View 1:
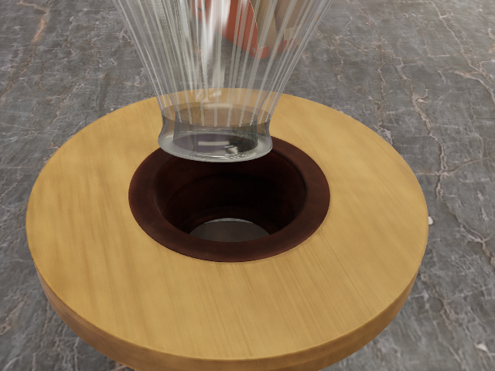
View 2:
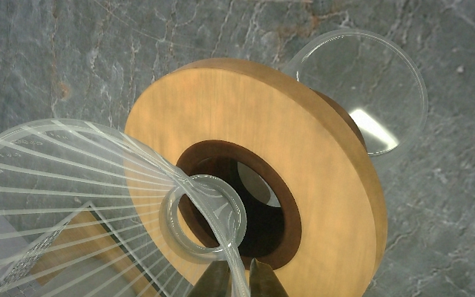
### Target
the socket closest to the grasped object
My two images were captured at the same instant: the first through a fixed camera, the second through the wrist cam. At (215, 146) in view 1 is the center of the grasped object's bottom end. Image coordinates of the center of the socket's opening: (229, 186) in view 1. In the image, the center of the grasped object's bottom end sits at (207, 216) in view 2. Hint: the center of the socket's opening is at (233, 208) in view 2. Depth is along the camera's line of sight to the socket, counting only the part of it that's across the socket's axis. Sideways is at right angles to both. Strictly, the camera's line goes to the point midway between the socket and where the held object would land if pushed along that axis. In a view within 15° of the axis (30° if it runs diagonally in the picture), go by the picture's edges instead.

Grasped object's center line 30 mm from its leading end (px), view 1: (219, 42)
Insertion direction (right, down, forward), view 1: [-0.03, 0.76, 0.65]
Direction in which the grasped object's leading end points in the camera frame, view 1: [-0.05, 0.94, 0.34]
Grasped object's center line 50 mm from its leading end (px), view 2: (137, 263)
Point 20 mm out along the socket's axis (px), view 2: (204, 235)
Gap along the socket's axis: 0.0135 m
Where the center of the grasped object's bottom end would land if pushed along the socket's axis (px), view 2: (226, 198)
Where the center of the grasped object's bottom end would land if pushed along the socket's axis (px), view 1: (215, 181)

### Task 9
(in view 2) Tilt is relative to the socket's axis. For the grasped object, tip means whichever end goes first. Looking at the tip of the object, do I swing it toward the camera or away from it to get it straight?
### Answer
Toward

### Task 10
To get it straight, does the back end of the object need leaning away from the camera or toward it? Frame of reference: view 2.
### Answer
Away from the camera

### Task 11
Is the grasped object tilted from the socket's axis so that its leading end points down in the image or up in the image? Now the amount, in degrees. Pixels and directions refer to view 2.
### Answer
Down, 4°

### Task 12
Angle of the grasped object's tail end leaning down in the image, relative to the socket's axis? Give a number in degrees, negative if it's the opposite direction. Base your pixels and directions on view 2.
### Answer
-4
